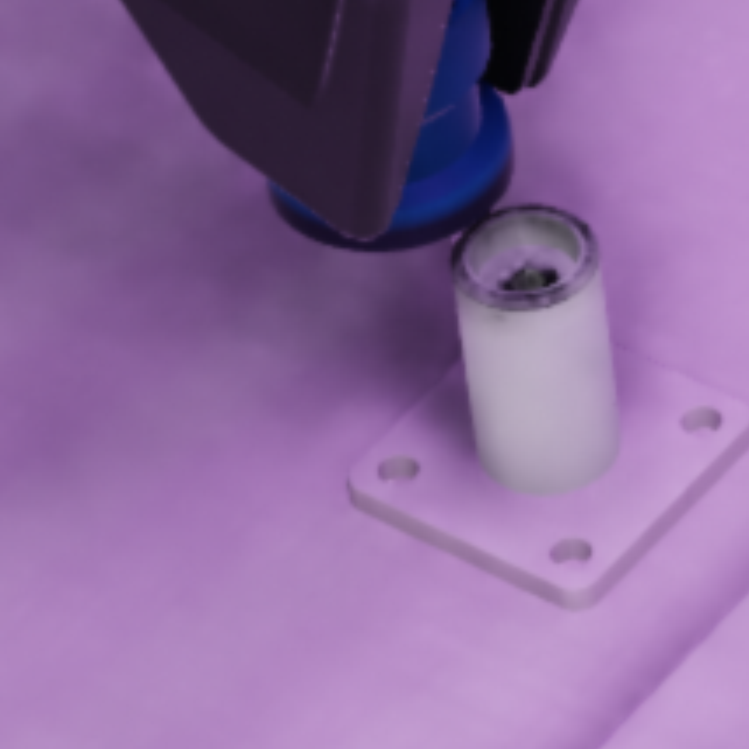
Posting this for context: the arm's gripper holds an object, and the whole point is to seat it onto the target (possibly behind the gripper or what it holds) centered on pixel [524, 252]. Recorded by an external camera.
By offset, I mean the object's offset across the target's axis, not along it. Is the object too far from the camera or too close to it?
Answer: Too far from the camera, by 5 mm.
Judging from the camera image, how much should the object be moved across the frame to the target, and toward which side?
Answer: 7 mm toward the right
